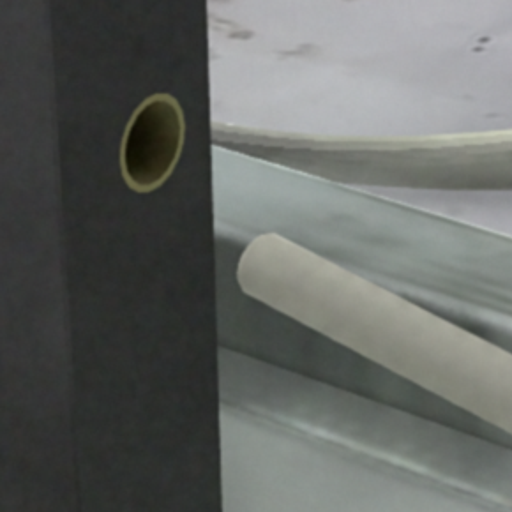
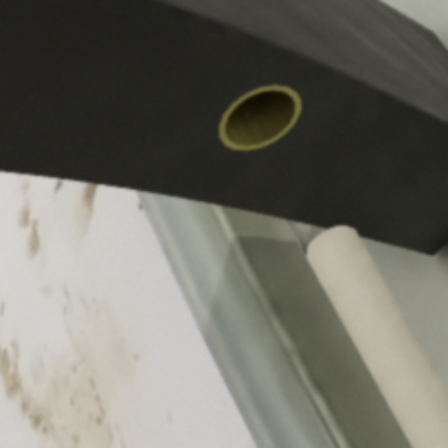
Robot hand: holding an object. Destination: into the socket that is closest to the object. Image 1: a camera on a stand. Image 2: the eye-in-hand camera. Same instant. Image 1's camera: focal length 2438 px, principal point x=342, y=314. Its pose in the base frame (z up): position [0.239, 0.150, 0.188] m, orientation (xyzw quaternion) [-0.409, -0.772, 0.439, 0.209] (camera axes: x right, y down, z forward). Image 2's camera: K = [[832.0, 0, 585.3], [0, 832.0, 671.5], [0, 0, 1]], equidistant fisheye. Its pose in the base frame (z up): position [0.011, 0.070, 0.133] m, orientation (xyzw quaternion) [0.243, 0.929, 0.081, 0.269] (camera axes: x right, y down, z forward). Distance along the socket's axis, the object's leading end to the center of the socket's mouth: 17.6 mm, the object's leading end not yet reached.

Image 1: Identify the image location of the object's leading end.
x=256, y=261

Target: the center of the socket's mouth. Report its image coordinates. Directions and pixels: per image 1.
x=152, y=142

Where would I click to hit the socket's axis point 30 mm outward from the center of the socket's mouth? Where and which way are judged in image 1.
x=374, y=212

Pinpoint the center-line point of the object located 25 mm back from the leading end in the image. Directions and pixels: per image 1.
x=440, y=356

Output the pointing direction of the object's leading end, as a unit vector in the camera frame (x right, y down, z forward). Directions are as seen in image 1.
[-0.77, -0.40, 0.49]

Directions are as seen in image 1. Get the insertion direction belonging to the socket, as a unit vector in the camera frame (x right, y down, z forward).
[-0.82, -0.28, 0.51]

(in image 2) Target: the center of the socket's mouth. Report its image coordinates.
x=260, y=118

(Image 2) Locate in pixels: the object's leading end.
x=329, y=240

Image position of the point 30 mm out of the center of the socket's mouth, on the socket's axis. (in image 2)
x=351, y=281

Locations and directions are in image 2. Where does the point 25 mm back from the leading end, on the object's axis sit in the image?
x=418, y=398

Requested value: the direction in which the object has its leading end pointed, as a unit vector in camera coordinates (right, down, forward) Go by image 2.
[-0.49, -0.86, -0.15]

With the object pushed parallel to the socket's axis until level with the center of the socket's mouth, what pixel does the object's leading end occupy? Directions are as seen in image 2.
x=280, y=154

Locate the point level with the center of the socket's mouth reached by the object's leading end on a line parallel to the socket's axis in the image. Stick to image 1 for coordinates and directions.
x=130, y=219

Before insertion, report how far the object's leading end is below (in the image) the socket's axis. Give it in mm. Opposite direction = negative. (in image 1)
9

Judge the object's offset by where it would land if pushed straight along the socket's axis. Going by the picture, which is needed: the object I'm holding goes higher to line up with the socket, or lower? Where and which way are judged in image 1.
higher

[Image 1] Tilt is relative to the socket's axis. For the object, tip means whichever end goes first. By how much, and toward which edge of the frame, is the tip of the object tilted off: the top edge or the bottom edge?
8° toward the top edge

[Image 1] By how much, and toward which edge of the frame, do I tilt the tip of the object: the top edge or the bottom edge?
8° toward the bottom edge

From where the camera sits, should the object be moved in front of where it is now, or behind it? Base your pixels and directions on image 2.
in front

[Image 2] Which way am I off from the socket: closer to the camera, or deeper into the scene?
Deeper into the scene.

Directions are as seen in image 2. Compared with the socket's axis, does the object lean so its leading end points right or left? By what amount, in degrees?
0°

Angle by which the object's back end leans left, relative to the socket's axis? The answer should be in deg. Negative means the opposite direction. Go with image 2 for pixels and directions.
0
